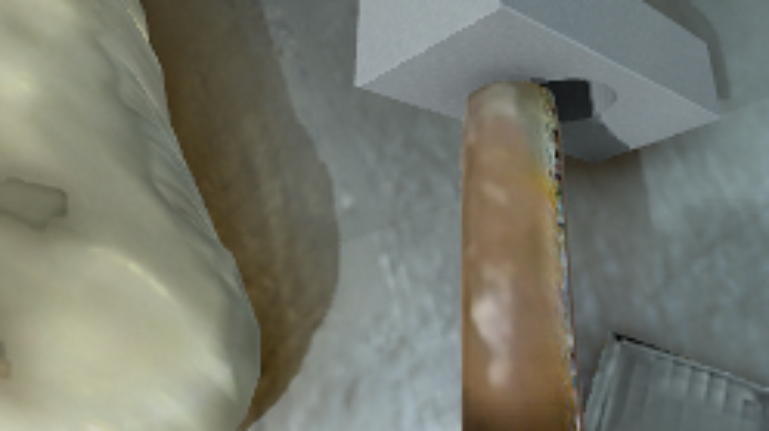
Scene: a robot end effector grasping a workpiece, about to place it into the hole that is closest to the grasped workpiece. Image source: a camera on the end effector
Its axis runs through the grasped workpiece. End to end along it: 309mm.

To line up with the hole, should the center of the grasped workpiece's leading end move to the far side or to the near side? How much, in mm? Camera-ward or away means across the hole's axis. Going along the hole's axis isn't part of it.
Can't tell exactly from this view: somewhere between 8 mm to the far side and 18 mm to the far side. I'd look again from closer, or from another side.

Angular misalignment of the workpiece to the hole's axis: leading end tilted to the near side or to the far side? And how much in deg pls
Far side, 1.2°

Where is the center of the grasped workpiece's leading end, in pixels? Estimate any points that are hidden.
(509, 95)

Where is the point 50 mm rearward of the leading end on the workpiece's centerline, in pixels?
(519, 273)

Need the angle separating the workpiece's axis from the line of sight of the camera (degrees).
63.8°

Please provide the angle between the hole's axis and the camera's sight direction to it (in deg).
66.0°

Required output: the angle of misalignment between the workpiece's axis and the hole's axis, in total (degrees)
1.3°

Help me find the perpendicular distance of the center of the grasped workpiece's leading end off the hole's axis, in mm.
20 mm
